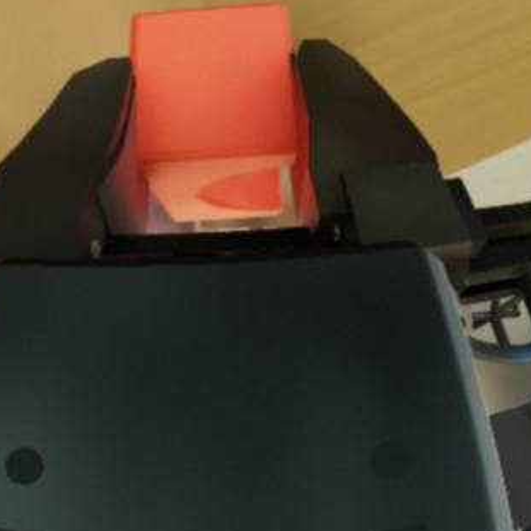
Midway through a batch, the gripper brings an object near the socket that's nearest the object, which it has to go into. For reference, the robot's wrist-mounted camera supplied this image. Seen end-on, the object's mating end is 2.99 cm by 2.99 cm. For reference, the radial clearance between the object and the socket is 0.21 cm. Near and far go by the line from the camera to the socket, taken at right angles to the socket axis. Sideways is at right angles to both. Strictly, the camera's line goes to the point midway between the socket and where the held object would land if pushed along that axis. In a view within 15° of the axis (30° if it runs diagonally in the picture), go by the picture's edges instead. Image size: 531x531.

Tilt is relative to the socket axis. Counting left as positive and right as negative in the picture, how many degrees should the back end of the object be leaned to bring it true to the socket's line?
-7°

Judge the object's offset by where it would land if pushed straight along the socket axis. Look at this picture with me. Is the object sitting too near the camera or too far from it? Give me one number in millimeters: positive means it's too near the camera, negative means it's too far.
+5.3 mm

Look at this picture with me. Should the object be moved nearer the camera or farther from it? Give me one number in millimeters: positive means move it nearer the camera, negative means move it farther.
-5.3 mm

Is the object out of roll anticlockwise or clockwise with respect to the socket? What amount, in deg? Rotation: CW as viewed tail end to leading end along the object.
1° anticlockwise

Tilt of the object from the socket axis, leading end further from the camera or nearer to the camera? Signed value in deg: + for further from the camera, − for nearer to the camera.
6

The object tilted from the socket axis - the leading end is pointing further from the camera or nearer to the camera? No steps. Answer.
further

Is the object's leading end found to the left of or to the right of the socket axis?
left

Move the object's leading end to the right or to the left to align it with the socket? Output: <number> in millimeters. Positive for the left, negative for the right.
-9.2
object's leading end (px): [224, 167]
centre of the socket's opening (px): [256, 172]
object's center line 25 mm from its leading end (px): [218, 138]
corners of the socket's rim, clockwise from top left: [198, 120], [305, 120], [316, 226], [200, 229]
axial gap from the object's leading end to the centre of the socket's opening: 7.9 mm
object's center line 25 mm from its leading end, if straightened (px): [234, 133]
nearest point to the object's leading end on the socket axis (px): [260, 163]
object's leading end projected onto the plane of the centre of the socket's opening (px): [221, 176]
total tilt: 9°
